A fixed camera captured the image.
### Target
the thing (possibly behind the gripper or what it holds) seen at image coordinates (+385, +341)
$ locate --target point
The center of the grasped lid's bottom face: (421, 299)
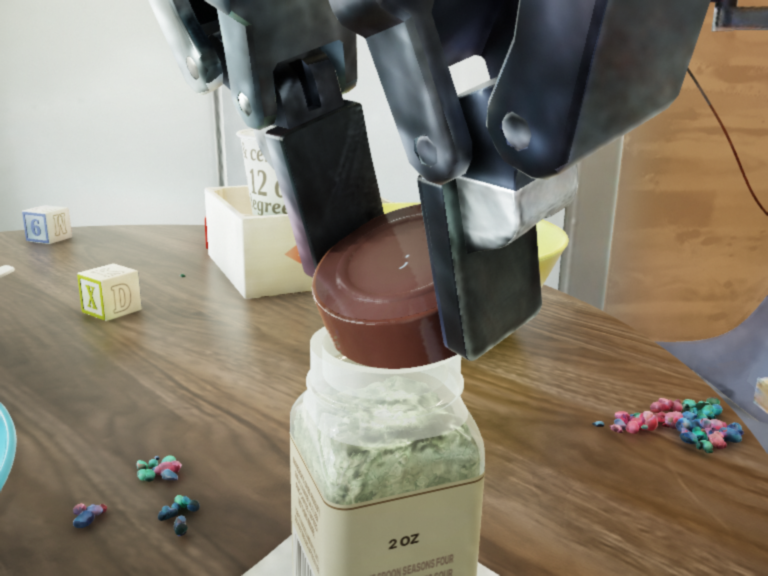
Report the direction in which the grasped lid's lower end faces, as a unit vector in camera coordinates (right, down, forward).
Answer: [0.28, 0.78, 0.55]
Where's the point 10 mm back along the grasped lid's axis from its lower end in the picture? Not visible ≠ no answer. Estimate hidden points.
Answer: (410, 264)
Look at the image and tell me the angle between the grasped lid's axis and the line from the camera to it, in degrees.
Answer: 54°
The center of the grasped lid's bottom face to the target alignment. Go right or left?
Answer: Left
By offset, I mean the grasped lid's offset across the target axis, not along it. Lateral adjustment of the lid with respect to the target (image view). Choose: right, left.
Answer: Left
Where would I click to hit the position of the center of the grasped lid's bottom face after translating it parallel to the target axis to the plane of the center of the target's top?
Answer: (419, 363)
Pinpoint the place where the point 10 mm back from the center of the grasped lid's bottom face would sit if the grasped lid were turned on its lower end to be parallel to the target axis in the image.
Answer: (423, 256)
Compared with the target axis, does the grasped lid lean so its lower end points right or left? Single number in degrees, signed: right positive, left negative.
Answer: 17
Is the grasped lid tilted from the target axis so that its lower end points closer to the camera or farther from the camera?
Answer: Farther
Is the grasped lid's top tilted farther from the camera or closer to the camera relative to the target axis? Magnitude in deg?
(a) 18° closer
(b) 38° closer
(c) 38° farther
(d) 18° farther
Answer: a
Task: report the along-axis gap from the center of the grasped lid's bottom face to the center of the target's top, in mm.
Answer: 15.7 mm
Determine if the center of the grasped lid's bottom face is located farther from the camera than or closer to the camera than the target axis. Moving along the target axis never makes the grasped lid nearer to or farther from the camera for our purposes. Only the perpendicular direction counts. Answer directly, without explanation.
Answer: Closer
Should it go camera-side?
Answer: No.
